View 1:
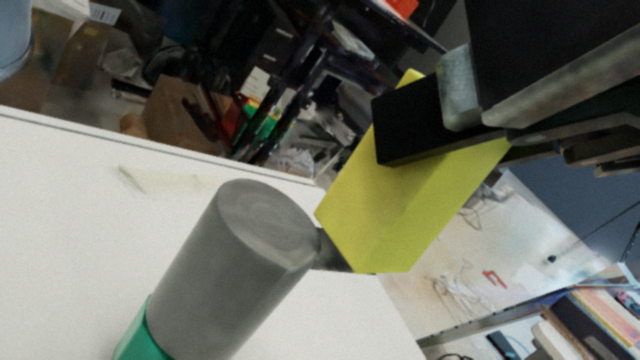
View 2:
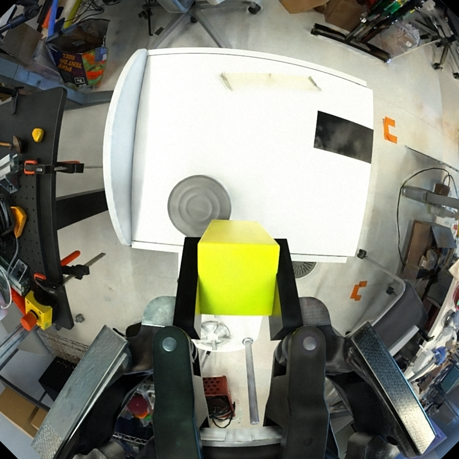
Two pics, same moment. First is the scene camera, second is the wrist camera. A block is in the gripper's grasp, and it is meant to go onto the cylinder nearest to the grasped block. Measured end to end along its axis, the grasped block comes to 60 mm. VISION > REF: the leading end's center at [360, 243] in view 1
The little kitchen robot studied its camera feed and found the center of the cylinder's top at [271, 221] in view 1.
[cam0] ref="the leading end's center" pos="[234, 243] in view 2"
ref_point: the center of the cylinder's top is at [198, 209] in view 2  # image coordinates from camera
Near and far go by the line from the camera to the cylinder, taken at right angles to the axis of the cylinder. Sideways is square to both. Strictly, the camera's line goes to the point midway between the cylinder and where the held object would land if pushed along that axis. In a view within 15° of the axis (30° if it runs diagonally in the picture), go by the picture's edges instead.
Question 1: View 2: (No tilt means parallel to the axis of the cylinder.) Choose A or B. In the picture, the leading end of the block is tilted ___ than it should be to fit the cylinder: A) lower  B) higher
A
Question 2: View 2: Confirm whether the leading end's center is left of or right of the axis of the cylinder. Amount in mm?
Right, 23.5 mm
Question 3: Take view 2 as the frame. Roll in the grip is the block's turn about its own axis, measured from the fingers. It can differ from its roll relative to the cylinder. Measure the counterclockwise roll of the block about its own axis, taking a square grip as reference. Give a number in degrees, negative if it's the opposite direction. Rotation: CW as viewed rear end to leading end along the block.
-1.2
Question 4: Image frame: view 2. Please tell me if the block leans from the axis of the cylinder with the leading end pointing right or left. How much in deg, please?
Right, 1.2°
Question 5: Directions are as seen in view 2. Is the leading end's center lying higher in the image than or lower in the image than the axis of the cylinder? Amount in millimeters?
Lower, 20.0 mm
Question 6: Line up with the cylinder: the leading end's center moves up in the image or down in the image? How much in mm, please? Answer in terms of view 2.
Up, 20.0 mm
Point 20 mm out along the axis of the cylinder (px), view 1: [301, 181]
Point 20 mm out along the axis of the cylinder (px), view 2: [193, 214]
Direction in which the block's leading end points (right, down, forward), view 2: [0.00, -0.18, 0.98]
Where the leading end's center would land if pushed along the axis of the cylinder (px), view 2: [233, 237]
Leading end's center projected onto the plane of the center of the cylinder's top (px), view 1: [341, 263]
